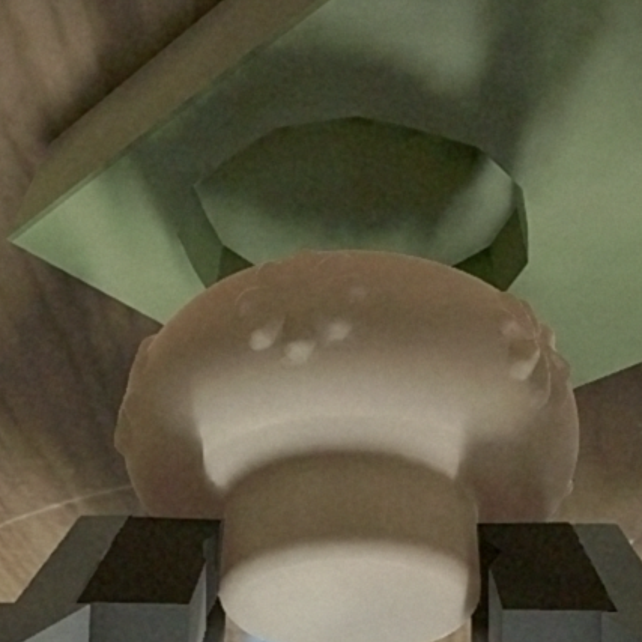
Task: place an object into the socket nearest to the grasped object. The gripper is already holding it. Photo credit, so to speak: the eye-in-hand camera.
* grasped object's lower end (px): (353, 368)
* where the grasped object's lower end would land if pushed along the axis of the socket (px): (354, 226)
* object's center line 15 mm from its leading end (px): (351, 487)
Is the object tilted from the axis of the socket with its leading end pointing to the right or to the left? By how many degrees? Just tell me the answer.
0 deg
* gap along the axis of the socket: 23 mm
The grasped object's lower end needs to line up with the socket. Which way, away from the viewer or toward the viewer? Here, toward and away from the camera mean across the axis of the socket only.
away
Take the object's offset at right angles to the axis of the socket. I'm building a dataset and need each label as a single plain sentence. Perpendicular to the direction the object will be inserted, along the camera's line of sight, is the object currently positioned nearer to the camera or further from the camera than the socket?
It is positioned nearer to the camera.
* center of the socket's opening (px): (356, 248)
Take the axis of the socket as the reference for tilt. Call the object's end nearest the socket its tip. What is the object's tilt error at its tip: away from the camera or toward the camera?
The tip is off by 4° away from the camera.
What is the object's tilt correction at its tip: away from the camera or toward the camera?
The tip needs 4° toward the camera.
